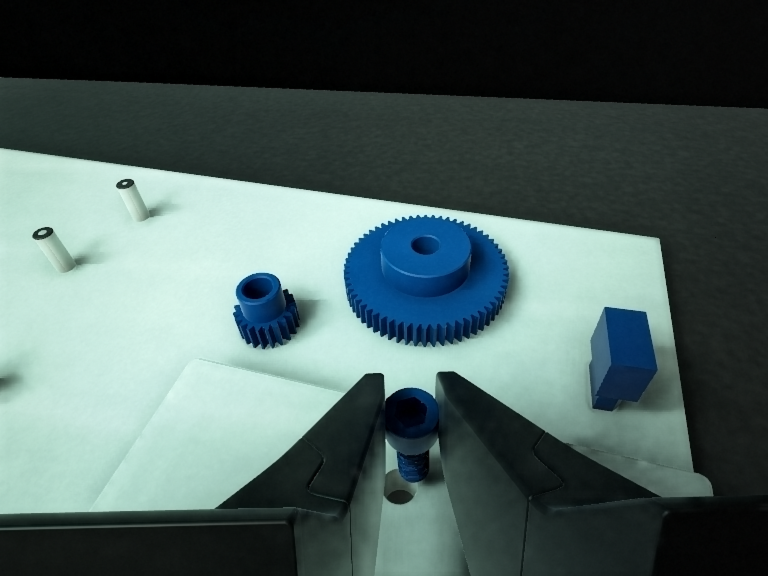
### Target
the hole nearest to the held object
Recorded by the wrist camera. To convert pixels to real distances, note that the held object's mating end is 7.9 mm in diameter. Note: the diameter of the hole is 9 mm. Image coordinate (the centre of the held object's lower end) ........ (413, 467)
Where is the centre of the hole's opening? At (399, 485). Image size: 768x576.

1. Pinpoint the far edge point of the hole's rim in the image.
(399, 468)
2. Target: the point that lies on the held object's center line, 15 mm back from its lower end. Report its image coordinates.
(412, 439)
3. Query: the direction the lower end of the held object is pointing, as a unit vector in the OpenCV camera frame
[0.07, 0.69, 0.72]
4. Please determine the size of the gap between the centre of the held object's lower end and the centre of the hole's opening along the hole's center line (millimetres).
4.1
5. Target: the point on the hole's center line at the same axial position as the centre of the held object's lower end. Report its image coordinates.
(399, 479)
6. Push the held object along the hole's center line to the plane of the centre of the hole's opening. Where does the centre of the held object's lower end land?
(413, 473)
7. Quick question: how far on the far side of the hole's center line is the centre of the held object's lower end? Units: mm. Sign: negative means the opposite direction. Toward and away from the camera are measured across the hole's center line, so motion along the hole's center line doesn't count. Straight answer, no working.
+3.1
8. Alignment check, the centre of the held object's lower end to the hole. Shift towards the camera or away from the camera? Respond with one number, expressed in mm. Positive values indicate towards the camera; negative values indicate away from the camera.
+3.1
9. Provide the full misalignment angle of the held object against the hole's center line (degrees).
1
